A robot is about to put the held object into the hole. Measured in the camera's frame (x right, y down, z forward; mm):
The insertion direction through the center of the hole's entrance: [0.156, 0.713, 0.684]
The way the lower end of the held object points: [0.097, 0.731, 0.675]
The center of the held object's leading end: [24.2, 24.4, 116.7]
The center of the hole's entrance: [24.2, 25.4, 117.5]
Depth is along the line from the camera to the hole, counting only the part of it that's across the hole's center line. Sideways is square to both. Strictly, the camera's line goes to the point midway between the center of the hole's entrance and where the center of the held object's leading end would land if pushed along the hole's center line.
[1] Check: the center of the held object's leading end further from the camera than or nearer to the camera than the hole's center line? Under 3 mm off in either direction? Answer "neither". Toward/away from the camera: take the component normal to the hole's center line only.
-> neither
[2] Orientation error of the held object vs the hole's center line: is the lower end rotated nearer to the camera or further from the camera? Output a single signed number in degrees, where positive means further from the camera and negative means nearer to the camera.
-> -1
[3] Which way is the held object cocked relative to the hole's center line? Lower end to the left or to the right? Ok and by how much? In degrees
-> 3° left
